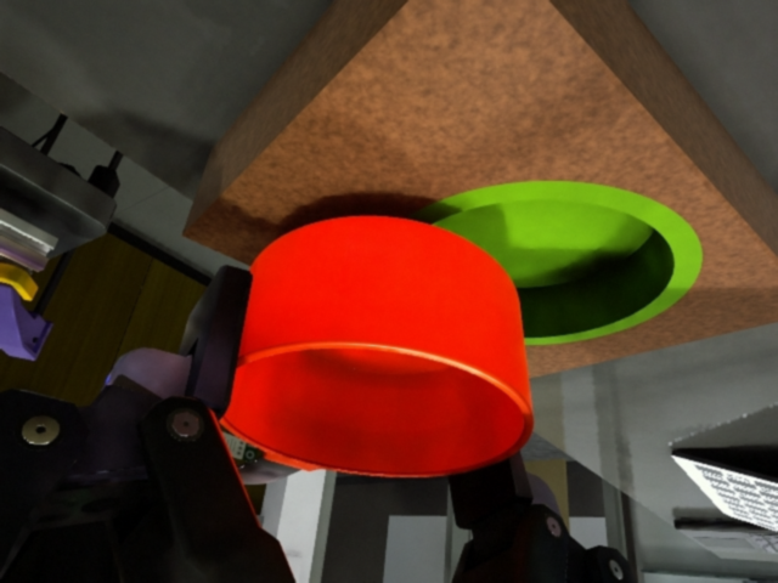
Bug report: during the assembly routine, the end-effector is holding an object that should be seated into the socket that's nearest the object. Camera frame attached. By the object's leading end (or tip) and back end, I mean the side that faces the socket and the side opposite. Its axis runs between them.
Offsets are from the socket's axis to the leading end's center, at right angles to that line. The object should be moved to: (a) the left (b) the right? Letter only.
b
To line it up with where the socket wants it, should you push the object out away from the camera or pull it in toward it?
Push out
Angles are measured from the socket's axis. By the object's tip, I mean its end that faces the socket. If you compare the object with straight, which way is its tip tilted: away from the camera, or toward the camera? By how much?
Away from the camera, 7.8 degrees
